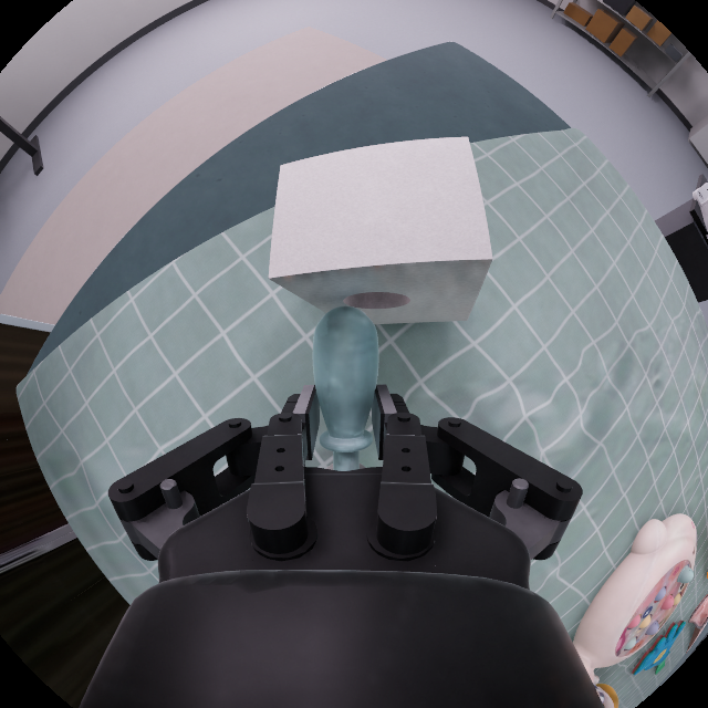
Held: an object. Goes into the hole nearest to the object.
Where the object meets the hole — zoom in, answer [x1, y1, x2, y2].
[200, 180, 500, 480]
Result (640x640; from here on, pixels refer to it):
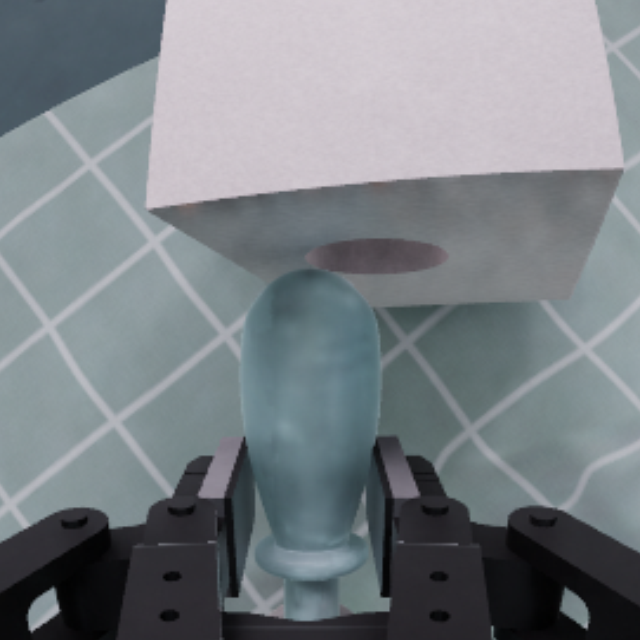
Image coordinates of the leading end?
(310, 268)
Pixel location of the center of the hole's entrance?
(377, 258)
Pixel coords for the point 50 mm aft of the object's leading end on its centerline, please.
(311, 488)
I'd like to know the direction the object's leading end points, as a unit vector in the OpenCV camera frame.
[0.00, -1.00, -0.06]
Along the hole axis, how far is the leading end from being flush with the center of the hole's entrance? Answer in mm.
2.4 mm
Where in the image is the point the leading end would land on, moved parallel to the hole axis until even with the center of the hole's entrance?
(310, 257)
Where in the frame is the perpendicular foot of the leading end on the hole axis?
(377, 268)
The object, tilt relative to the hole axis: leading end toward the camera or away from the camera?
Toward
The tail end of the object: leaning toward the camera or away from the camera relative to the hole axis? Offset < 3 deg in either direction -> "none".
Away
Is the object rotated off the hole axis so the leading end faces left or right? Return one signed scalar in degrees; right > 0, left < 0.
0.3
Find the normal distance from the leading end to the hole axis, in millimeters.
15.0 mm
